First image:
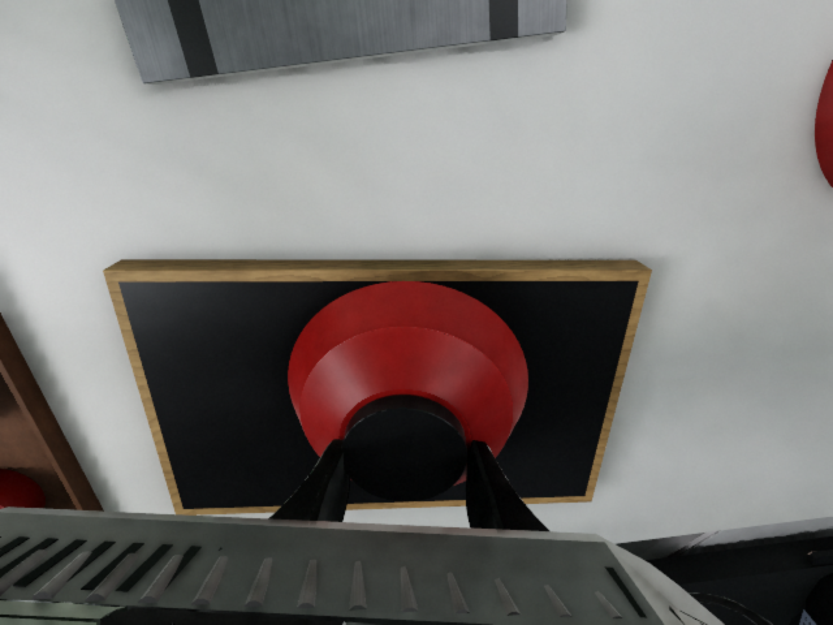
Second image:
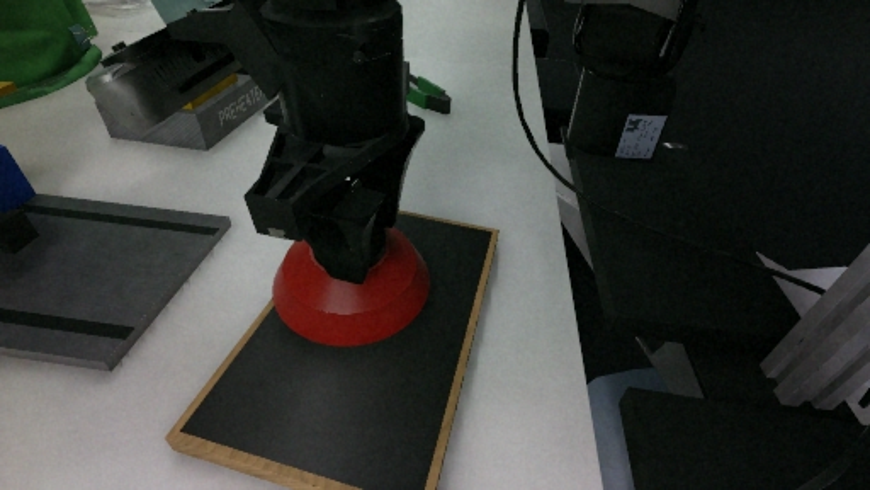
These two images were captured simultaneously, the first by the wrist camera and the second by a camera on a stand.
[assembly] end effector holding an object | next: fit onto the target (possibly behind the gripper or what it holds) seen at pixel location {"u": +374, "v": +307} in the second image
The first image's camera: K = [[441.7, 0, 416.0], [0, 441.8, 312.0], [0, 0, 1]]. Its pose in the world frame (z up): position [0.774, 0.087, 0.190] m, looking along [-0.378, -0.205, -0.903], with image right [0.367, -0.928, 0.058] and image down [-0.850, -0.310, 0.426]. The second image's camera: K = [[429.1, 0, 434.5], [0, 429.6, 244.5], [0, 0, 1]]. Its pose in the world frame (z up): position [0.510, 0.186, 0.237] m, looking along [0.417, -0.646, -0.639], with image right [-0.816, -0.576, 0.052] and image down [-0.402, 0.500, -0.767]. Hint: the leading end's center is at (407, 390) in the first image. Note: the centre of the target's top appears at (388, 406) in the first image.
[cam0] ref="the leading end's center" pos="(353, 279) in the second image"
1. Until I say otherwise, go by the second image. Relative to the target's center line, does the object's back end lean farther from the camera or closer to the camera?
Closer
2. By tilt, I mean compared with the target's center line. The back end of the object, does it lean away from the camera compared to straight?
No
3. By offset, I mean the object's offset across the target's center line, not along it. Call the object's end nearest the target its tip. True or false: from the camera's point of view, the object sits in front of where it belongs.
False
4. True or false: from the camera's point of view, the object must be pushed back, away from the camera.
False
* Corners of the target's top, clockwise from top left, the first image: (100, 269), (653, 269), (592, 502), (175, 516)
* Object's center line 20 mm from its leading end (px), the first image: (406, 421)
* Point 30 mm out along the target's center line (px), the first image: (388, 449)
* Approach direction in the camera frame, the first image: [-0.06, -0.43, 0.90]
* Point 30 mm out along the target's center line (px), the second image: (372, 275)
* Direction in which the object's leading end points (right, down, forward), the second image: [-0.07, 0.71, 0.70]
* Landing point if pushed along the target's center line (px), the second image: (354, 292)
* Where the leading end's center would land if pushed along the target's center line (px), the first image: (406, 374)
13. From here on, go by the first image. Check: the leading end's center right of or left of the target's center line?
Right
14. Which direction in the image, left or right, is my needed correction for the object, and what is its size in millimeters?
Left, 9 mm
